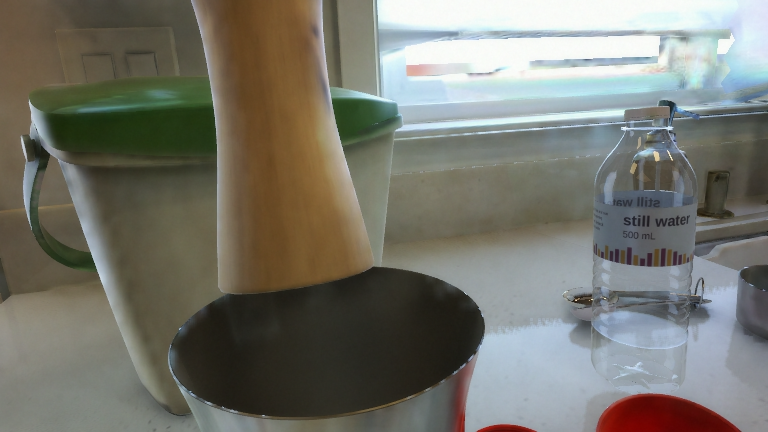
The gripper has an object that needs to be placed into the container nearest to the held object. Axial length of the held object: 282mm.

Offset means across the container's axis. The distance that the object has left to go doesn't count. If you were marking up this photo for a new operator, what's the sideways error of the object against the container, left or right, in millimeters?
Left, 7 mm

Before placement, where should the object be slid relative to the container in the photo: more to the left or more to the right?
It should be slid more to the right.

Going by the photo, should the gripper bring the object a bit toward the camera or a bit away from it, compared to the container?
A bit toward the camera, 9 mm.

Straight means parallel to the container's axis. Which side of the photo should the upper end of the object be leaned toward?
The right.

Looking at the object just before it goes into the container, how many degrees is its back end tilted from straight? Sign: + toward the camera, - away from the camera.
-14°

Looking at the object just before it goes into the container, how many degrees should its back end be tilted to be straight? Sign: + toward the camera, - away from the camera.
+14°

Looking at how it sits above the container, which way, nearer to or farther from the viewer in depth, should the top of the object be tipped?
Toward the viewer
